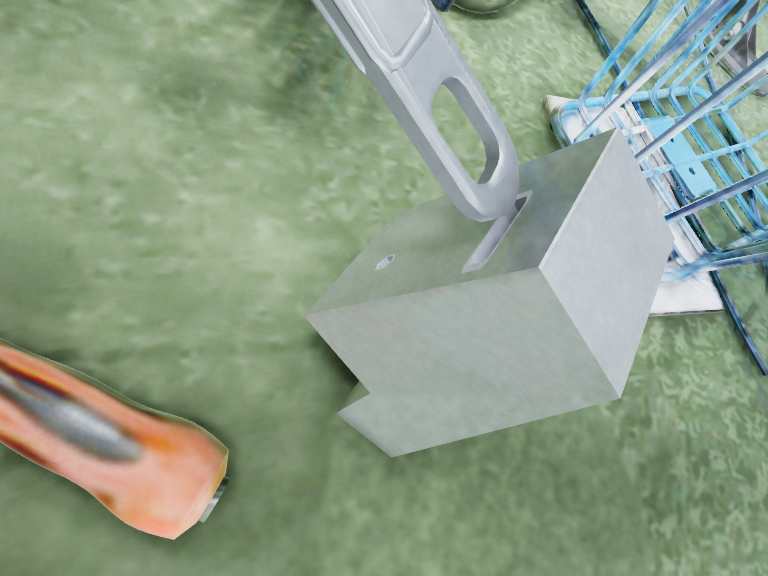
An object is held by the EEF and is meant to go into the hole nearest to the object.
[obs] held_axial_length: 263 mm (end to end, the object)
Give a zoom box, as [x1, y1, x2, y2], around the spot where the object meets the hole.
[270, 0, 600, 330]
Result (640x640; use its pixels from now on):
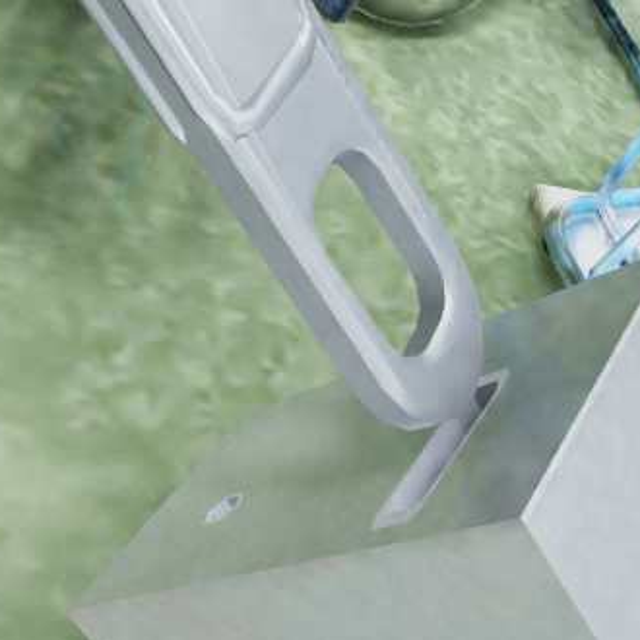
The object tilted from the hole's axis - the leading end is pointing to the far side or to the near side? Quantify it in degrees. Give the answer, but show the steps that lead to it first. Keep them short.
If it were straight, the object would be seen about 70° from end-on
It's seen about 62° from end-on
Its back end leans 70 - 62 = 8° to the near side, so its leading end points to the far side
=> 8° to the far side
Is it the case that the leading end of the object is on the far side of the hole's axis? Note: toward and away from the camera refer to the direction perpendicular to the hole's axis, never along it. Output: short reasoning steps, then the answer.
Leading end at (461,400), hole at (443,444)
Gap along the axis ≈ 4.2 mm
Pushed straight in, it lands at (478,429)
Its miss has a component of 6.0 px to the near side
Scale that way ≈ 3.15 px/mm
Offset = 6.0 / 3.15 = 1.9 mm
=> no
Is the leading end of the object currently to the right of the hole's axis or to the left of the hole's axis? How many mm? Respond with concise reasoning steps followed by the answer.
Leading end at (461,400), hole at (443,444)
Gap along the axis ≈ 4.2 mm
Pushed straight in, it lands at (478,429)
Its miss has a component of 37.8 px right
Scale that way ≈ 8.82 px/mm
Offset = 37.8 / 8.82 = 4.3 mm
=> 4.3 mm right
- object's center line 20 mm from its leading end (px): (371,258)
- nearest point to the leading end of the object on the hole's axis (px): (425,416)
